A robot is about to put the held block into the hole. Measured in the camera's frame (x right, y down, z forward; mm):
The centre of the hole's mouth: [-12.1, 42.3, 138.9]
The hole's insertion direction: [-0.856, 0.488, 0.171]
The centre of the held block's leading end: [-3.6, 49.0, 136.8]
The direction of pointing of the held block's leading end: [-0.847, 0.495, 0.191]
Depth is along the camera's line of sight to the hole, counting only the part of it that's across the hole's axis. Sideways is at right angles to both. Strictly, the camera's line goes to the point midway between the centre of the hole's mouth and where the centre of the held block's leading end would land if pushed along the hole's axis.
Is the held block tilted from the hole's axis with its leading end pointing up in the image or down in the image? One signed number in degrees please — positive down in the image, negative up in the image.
0

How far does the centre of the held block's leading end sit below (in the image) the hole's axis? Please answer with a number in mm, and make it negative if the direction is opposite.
+10.0

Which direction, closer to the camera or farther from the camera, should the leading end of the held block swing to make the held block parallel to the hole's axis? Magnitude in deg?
closer, 1°
